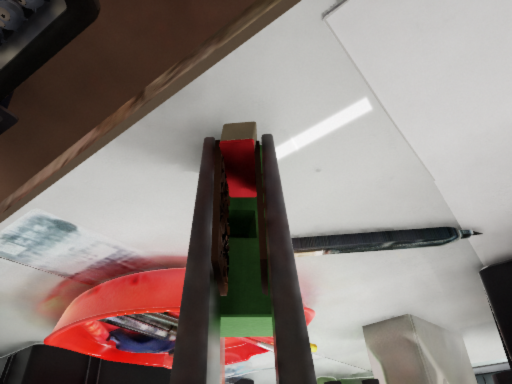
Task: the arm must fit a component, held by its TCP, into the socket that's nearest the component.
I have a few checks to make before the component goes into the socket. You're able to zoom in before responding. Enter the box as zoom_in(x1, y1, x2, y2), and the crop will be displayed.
zoom_in(160, 90, 340, 270)
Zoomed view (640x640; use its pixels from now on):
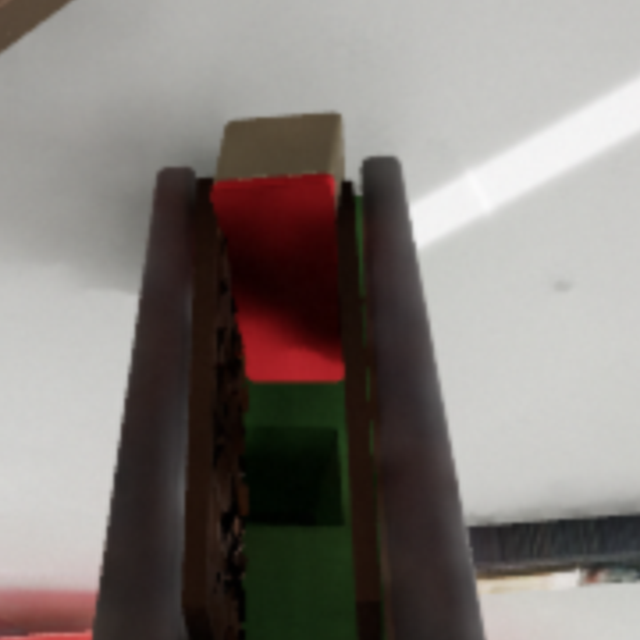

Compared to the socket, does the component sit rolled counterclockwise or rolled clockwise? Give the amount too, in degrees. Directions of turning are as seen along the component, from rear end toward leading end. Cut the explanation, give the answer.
8.6 degrees clockwise

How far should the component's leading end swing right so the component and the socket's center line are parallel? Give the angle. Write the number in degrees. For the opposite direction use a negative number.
-11.2

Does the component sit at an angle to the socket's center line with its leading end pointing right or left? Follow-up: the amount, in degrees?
11.2 degrees right

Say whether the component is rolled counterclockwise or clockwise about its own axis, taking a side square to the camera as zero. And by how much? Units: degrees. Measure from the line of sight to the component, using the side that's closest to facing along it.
12.9 degrees clockwise

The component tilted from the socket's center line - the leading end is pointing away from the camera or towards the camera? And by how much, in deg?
3.8 degrees away

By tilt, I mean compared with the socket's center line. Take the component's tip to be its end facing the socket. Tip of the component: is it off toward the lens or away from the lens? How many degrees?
Away from the lens, 3.8°

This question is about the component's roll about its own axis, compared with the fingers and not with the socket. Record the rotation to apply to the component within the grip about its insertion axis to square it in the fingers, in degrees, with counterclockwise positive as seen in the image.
+8.1°

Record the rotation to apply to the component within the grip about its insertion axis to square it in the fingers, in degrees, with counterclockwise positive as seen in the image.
+8.1°

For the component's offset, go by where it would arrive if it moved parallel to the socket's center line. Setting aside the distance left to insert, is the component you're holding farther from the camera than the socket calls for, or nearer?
Farther

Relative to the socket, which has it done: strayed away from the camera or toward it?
away

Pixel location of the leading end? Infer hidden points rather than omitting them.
[299, 351]

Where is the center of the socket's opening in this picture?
[274, 474]

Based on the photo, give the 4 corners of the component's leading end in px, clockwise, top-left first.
[258, 316], [350, 321], [343, 387], [247, 382]

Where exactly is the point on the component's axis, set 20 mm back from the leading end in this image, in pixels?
[284, 240]

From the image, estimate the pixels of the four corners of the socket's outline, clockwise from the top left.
[207, 423], [337, 428], [344, 527], [206, 523]

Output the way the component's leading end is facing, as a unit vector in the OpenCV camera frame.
[0.05, 0.57, 0.82]

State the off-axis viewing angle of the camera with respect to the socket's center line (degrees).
32.3

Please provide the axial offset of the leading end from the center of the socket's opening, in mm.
11

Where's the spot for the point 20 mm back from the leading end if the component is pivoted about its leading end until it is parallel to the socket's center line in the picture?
[323, 236]

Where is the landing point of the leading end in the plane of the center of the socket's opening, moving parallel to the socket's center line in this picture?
[288, 404]

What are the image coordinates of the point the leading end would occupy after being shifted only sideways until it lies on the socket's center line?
[285, 422]
